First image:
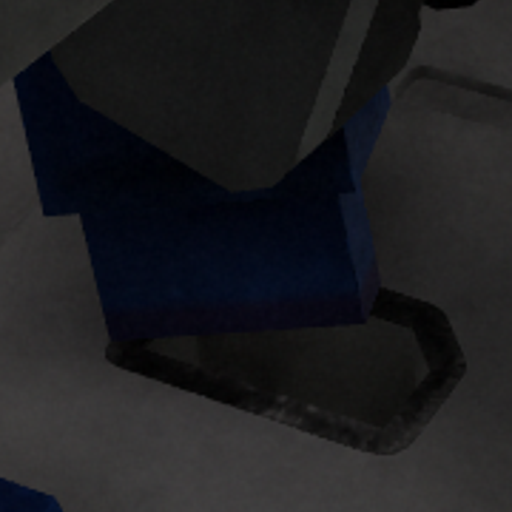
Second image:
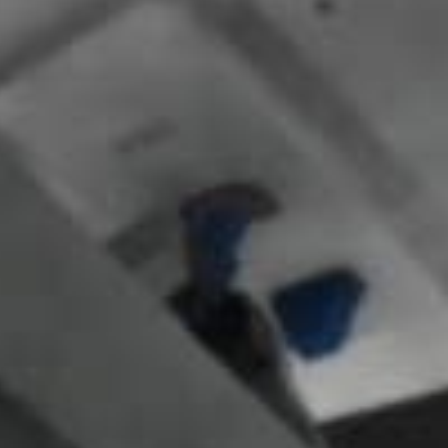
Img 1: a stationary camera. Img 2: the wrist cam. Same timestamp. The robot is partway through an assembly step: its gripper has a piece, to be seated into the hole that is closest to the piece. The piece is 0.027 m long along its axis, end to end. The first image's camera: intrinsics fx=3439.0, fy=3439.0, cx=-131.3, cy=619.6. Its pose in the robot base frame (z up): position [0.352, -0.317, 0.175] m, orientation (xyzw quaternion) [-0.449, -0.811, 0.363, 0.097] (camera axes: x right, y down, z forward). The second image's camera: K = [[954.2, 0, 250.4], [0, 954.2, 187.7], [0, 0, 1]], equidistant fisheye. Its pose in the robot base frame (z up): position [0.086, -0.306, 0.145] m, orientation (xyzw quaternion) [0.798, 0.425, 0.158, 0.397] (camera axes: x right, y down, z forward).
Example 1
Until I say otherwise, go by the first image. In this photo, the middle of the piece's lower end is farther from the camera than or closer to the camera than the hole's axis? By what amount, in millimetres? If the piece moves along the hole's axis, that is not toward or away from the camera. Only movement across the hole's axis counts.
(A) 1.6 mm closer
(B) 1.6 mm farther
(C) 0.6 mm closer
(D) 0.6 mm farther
B
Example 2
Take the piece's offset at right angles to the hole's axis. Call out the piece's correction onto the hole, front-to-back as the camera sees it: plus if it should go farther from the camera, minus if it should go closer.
-1.6 mm
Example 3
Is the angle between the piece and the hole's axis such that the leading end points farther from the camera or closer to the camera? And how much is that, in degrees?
14° closer
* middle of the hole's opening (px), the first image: (297, 343)
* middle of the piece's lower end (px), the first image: (249, 304)
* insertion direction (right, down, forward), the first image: [0.17, 0.68, 0.72]
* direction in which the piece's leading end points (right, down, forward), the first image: [0.24, 0.82, 0.53]
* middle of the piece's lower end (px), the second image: (214, 225)
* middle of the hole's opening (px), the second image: (226, 210)
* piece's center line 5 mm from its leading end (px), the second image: (206, 242)
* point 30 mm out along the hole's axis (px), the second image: (211, 325)
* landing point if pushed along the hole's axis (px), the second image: (215, 215)
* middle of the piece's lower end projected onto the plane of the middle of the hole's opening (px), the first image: (252, 332)
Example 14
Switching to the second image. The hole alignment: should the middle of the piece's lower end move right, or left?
right
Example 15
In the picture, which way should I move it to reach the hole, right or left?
right
